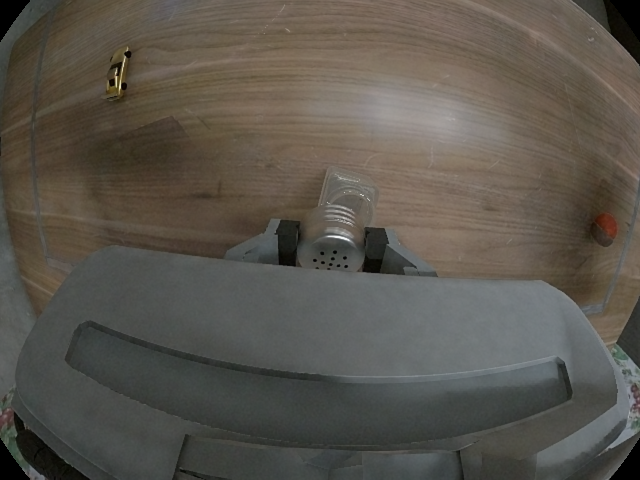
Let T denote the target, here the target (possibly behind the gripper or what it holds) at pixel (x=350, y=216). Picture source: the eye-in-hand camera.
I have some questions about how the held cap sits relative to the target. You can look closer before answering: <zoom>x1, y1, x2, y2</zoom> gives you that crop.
<zoom>270, 160, 410, 300</zoom>
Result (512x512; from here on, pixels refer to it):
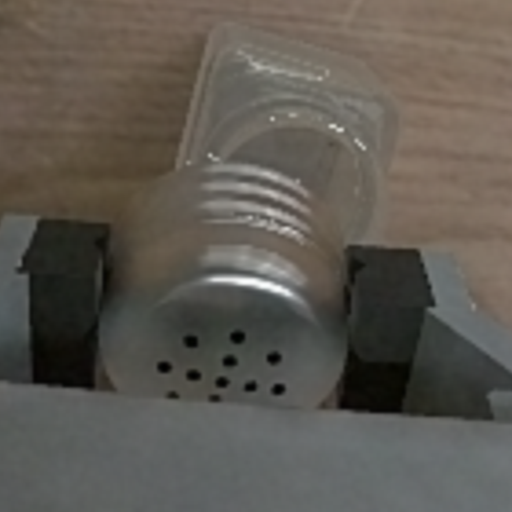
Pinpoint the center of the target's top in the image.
[292, 207]
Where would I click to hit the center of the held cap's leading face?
[226, 262]
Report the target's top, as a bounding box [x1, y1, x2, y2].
[194, 110, 389, 301]
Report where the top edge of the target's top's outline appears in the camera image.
[295, 108]
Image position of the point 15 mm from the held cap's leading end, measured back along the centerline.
[223, 338]
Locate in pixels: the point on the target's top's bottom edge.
[289, 301]
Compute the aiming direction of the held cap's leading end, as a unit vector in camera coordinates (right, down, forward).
[0.06, -0.66, 0.75]
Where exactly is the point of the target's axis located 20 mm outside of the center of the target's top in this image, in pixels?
[300, 244]
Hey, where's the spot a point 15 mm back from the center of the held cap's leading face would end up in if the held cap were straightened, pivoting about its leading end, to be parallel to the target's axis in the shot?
[224, 299]
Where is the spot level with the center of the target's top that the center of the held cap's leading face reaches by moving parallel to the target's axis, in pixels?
[227, 230]
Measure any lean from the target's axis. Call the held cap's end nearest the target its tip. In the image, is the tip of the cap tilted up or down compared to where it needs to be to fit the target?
up
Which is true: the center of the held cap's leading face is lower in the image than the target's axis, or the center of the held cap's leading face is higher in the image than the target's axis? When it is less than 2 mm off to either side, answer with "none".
lower
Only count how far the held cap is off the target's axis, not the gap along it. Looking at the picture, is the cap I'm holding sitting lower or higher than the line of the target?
lower
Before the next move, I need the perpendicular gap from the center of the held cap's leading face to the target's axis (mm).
10.5
